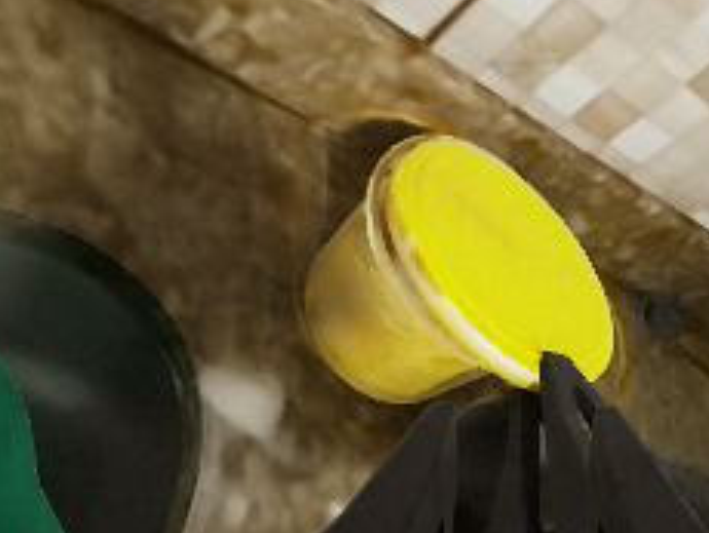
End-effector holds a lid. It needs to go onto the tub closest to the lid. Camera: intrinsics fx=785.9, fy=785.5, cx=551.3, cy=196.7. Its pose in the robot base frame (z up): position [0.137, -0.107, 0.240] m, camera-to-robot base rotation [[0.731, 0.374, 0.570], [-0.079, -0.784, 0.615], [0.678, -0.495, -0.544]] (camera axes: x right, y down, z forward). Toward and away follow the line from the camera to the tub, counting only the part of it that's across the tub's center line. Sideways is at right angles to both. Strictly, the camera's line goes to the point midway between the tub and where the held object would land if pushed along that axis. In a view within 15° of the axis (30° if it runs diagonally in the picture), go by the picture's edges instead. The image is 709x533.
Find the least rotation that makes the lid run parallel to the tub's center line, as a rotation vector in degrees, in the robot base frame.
[10, -5, 0]
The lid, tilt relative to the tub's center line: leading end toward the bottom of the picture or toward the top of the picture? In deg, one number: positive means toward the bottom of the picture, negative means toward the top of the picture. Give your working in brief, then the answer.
Leading end at (500, 265)
10 mm back along its center line: (517, 251)
If it were straight, that would be at (516, 254)
The difference has a component of 1.5 px toward the top of the picture
At about 2.5 px/mm, that's 1.5 / 2.5 = 0.6 mm
Its tail end leans asin(0.6 / 10) = 3° that way, so its leading end points toward the bottom of the picture
Answer: 3
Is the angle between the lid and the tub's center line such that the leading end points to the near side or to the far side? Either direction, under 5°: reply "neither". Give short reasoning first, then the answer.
If it were straight, the lid would be seen about 51° from end-on
It's seen about 61° from end-on
Its tail end leans 61 - 51 = 10° to the far side, so its leading end points to the near side
Answer: Near side
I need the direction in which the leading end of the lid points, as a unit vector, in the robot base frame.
[-0.08, -0.17, -0.98]
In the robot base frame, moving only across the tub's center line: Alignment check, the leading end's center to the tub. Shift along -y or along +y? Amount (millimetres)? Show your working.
Move toward the bottom of the picture ≈ -11.2 mm, along [0.72, -0.69, 0.00]
Move to the far side ≈ 15.2 mm, along [0.69, 0.72, 0.00]
y: -11.2 × -0.69 + 15.2 × 0.72 = 18.7 mm
Answer: +y, 18.7 mm
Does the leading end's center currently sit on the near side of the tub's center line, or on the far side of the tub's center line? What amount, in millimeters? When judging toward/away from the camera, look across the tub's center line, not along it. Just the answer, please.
Near side, 15.2 mm
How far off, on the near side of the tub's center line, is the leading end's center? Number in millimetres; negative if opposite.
15.2
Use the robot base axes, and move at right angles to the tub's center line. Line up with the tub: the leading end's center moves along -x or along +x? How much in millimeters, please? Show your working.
Move toward the bottom of the picture ≈ -11.2 mm, along [0.72, -0.69, 0.00]
Move to the far side ≈ 15.2 mm, along [0.69, 0.72, 0.00]
x: -11.2 × 0.72 + 15.2 × 0.69 = 2.4 mm
Answer: +x, 2.4 mm
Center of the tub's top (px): (484, 244)
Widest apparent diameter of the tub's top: 265 px
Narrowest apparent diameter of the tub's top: 170 px
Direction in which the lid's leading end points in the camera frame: [-0.71, 0.59, 0.39]
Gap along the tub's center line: 13.0 mm
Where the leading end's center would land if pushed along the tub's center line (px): (480, 279)
